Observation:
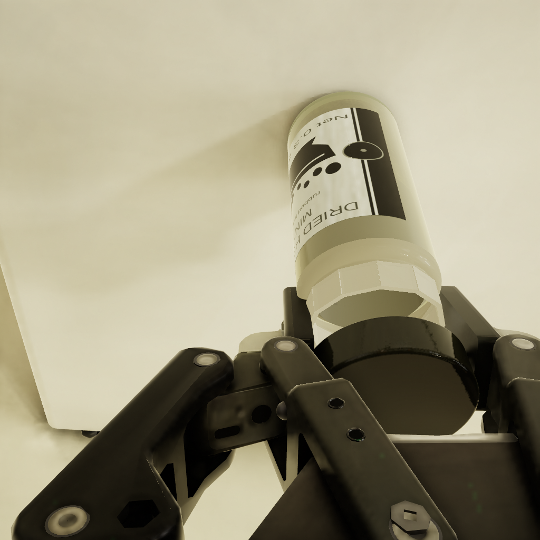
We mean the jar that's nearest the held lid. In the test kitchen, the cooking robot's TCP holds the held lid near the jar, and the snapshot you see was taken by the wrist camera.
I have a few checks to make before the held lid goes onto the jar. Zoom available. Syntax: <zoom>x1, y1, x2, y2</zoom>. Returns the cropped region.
<zoom>250, 230, 490, 470</zoom>
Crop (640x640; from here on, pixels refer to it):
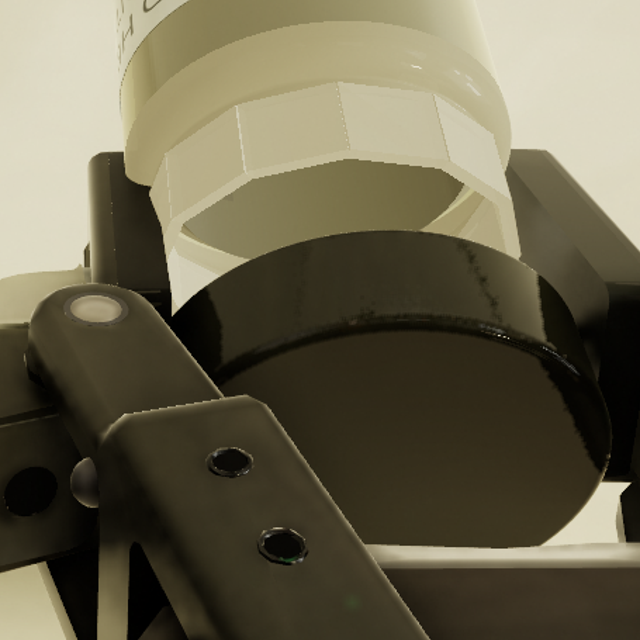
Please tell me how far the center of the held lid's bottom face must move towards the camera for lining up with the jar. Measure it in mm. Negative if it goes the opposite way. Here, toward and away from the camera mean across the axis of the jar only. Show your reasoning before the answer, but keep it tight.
Leading end at (357,382), jar at (333,265)
Gap along the axis ≈ 10.7 mm
Pushed straight on, it lands at (342,294)
Its miss has a component of 30.4 px further from the camera
Scale that way ≈ 5.13 px/mm
Offset = 30.4 / 5.13 = 5.9 mm
=> 5.9
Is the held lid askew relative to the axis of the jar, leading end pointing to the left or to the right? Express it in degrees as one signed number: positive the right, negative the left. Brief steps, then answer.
Leading end at (357,382)
10 mm back along its center line: (374,463)
If it were straight, that would be at (373,472)
The difference has a component of 2.6 px to the right
At about 10.38 px/mm, that's 2.6 / 10.38 = 0.3 mm
Its rear end leans asin(0.3 / 10) = 2° that way, so its leading end points to the left
=> -2
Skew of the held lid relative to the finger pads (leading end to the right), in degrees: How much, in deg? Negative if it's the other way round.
0
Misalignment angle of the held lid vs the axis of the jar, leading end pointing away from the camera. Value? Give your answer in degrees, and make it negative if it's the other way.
10
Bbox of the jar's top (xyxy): [151, 152, 519, 358]
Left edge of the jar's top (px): (152,292)
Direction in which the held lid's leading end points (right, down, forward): [0.00, -0.64, 0.77]
